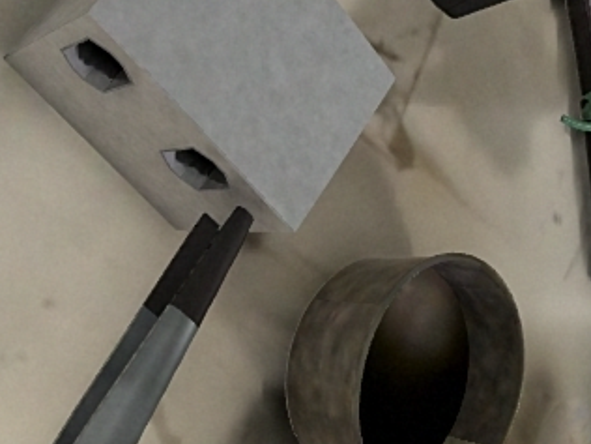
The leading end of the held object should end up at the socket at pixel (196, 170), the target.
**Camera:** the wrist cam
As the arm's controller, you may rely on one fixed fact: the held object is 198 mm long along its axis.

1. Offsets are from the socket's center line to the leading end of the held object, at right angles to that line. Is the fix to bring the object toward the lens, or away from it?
Toward the lens, 1.8 mm.
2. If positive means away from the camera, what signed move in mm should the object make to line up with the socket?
-1.8 mm
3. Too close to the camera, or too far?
Too far.
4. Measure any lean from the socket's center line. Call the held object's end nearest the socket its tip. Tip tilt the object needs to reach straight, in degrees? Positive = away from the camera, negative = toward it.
-6°
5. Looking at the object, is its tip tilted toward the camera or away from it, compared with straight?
away
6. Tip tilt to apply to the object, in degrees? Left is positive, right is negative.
-5°
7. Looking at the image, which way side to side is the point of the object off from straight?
Left
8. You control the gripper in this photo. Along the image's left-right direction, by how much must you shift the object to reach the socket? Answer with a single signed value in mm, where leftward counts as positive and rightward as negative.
+12.9 mm
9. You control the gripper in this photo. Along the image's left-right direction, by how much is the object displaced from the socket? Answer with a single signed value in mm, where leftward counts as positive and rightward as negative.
-12.9 mm
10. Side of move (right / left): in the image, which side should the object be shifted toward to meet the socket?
Left
